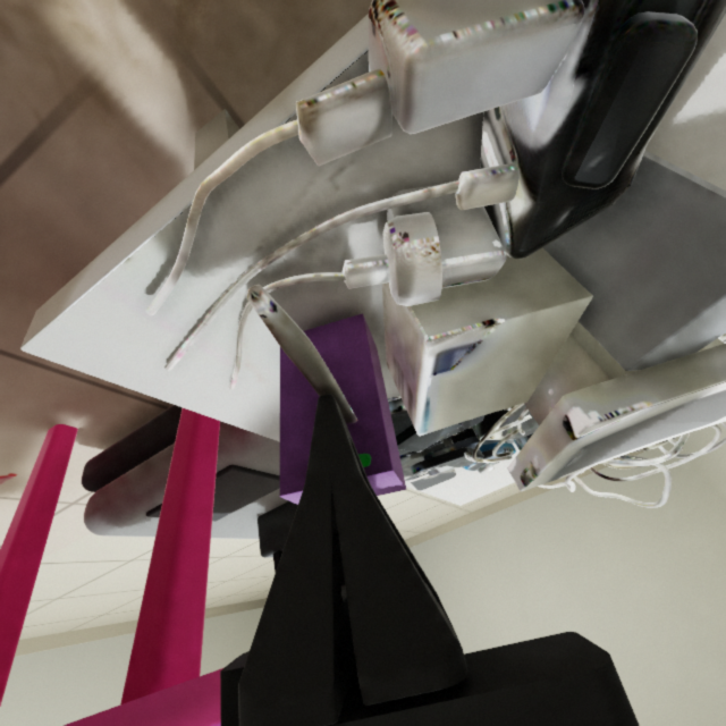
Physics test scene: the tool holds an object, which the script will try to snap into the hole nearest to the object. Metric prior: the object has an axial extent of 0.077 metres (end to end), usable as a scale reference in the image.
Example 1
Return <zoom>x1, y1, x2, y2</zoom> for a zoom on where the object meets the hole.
<zoom>270, 330, 420, 480</zoom>
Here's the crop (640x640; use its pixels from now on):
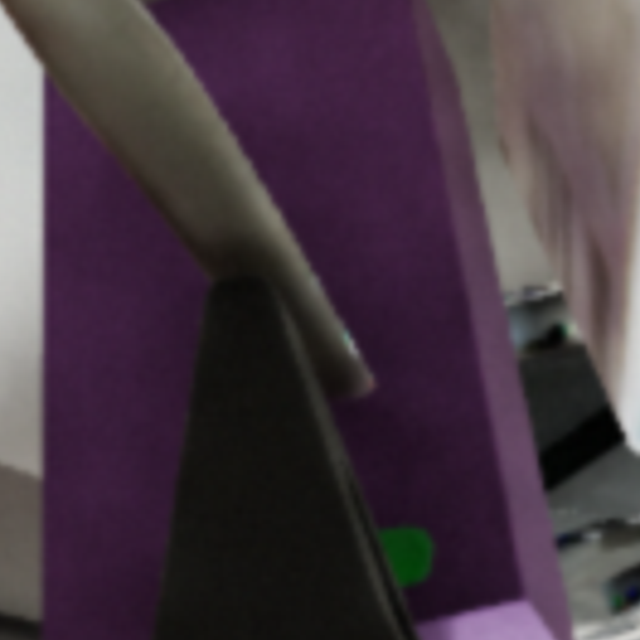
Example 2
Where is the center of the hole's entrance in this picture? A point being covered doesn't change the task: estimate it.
(375,561)
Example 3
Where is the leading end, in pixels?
(339,394)
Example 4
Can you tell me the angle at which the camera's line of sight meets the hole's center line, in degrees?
22.9
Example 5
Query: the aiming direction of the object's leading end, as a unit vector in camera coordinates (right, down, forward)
[0.29, 0.58, 0.76]
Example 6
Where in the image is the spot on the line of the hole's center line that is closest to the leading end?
(371,557)
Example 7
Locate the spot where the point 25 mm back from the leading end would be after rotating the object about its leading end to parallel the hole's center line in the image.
(254,283)
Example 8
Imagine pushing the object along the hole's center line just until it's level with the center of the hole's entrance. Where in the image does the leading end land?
(343,399)
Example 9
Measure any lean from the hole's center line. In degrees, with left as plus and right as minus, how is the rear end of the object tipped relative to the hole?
+1.5°
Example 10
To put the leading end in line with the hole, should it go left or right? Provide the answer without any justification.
Right
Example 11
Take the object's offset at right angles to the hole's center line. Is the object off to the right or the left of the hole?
It's off to the left.
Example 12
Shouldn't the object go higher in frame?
No
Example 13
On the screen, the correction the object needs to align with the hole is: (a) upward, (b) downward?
(b) downward
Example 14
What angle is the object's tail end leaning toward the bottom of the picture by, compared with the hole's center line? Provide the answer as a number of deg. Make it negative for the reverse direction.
-3.9
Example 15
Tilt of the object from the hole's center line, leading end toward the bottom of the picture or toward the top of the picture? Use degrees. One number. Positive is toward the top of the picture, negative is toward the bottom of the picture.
-3.9
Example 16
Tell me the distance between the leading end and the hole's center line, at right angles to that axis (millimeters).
16.9
